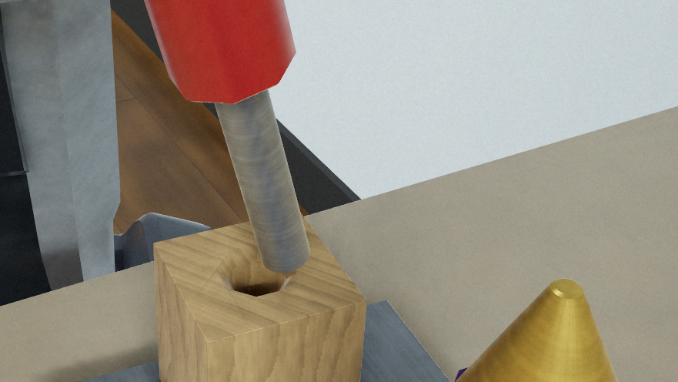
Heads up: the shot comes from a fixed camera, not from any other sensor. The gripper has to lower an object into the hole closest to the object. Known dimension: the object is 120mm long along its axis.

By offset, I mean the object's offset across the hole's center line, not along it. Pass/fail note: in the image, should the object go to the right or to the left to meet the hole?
To the left
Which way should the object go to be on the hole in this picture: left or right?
left
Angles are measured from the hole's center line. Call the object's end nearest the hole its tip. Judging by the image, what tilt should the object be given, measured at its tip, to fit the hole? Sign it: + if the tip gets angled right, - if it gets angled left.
-12.9°
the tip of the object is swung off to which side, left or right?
right
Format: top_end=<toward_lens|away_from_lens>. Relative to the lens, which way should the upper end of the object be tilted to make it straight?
top_end=away_from_lens
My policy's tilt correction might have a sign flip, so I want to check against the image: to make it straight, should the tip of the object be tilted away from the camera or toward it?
The tip should be tilted toward the camera.
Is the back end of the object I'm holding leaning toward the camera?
Yes.
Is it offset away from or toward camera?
Toward
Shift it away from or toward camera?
Away
